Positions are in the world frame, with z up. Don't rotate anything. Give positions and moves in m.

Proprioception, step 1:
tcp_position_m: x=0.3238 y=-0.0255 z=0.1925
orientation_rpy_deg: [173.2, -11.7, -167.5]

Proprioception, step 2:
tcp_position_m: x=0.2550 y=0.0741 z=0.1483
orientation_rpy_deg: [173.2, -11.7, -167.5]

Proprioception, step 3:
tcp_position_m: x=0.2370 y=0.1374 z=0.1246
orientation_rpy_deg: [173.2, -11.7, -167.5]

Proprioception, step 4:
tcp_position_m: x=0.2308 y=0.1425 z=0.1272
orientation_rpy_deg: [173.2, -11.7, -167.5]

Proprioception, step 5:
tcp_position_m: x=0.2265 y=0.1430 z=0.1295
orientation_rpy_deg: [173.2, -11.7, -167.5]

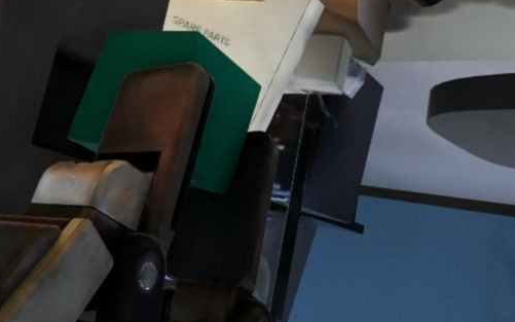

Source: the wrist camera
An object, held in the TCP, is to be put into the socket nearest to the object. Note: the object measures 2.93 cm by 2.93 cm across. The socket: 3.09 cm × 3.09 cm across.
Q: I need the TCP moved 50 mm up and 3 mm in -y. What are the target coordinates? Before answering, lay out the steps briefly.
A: Now at x=0.2265 y=0.1430 z=0.1295
Move by x=0.0000 y=-0.0030 z=0.0500
x: 0.2265 + 0.0000 = 0.2265
y: 0.1430 - 0.0030 = 0.1400
z: 0.1295 + 0.0500 = 0.1795
Answer: x=0.2265 y=0.1400 z=0.1795
